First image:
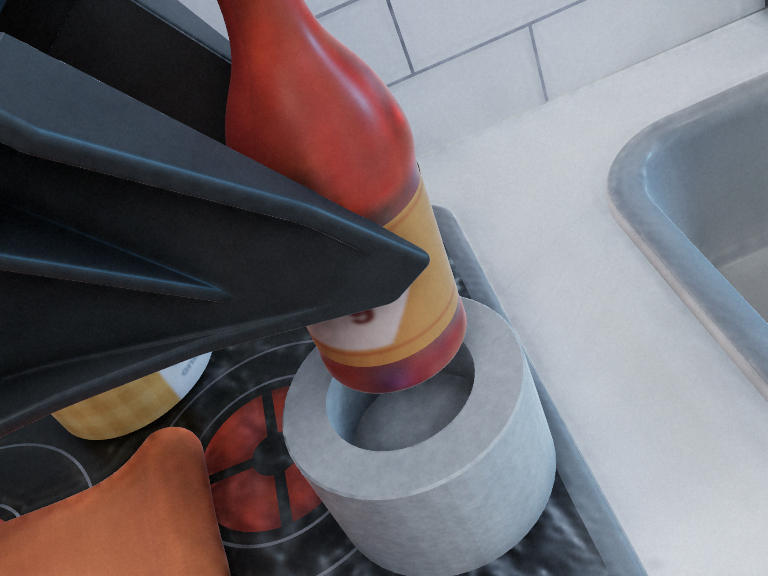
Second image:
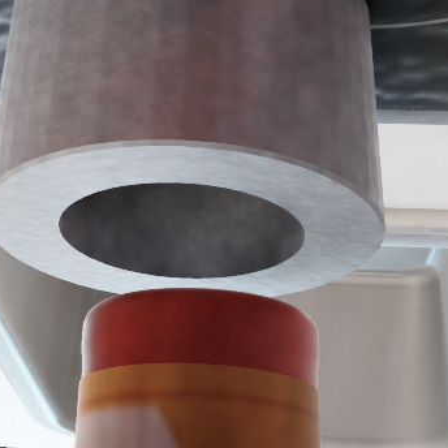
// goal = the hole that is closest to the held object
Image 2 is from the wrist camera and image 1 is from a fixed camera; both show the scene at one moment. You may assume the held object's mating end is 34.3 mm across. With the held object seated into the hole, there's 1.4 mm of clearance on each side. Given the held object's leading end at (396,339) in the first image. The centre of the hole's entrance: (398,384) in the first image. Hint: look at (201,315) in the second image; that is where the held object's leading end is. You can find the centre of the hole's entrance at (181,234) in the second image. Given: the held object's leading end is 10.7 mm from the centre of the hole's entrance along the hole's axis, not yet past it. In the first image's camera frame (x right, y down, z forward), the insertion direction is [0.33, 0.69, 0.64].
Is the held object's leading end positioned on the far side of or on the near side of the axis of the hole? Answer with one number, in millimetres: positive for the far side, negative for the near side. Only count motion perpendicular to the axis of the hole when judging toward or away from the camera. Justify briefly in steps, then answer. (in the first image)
The first image: leading end at (396,339), hole at (398,384)
The second image: leading end at (201,315), hole at (181,234)
Let g be the gap along the axis, d the offset away from the first image's camera, and s the offset to the right in the first image
s ≈ 4.1 mm
In the first image it looks 9.4 mm out along the axis: 0.68 g + 0.73 d - 0.01 s = 9.4
In the second image it looks 11.3 mm out along the axis: 0.93 g - 0.05 d + 0.37 s = 11.3
Solving: g = 10.7 mm, d = 3.0 mm
Final answer: 3.0
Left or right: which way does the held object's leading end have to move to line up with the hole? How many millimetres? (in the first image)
4.1 mm left
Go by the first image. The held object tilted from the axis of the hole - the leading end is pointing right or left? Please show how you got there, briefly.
Leading end at (396,339)
50 mm back along its center line: (325,163)
If it were straight, that would be at (313,168)
The difference has a component of 12.8 px right
At about 5.26 px/mm, that's 12.8 / 5.26 = 2.4 mm
Its tail end leans asin(2.4 / 50) = 3° that way, so its leading end points left
Final answer: Left
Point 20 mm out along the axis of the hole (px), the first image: (370,328)
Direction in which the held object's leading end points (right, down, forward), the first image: [0.28, 0.71, 0.64]
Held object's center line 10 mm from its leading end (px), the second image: (199,387)
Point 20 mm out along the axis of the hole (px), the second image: (175,372)
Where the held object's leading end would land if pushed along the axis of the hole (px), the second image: (203,245)
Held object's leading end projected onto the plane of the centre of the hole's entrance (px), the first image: (410,368)
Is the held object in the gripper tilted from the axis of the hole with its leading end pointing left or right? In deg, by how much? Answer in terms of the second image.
0°
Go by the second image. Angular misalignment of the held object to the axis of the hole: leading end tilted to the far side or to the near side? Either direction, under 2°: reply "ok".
Near side
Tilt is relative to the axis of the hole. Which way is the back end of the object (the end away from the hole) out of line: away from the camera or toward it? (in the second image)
Away from the camera
